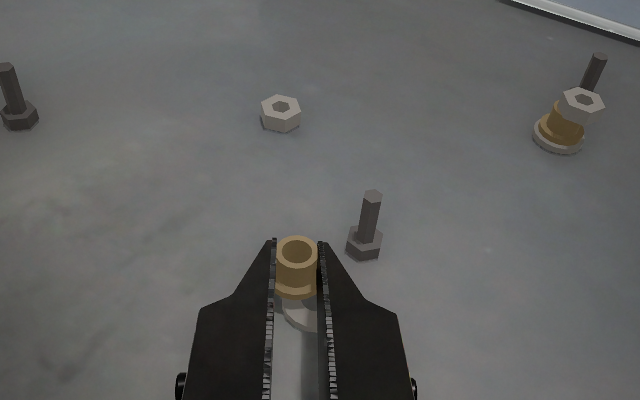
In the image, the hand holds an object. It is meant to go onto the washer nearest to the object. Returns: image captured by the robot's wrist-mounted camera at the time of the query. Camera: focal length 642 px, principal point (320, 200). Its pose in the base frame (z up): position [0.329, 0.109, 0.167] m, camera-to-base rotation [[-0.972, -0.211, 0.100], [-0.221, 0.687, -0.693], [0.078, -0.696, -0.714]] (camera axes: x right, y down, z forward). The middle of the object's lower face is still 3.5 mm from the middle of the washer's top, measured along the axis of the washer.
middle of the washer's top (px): (315, 299)
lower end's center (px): (295, 276)
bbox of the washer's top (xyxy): [282, 272, 349, 327]
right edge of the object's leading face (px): (325, 278)
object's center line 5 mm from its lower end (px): (296, 262)
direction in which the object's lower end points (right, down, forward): [-0.06, 0.71, 0.70]
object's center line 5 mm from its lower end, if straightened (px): (296, 263)
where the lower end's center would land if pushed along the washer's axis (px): (294, 285)

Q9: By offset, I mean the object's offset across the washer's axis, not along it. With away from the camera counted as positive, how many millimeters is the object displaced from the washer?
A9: 3.5 mm

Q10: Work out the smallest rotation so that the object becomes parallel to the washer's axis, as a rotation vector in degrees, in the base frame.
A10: [-1, -1, 0]

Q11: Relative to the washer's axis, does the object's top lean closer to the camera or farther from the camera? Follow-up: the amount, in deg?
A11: farther, 1 deg

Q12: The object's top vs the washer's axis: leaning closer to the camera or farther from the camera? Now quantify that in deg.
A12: farther, 1 deg

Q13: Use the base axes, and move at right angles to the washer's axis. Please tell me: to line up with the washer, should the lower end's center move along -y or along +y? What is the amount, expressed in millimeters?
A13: +y, 2.6 mm

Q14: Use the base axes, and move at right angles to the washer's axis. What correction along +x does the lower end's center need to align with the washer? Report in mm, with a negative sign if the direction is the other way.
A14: -5.8

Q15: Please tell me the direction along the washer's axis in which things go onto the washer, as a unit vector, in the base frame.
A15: [0.00, 0.00, -1.00]
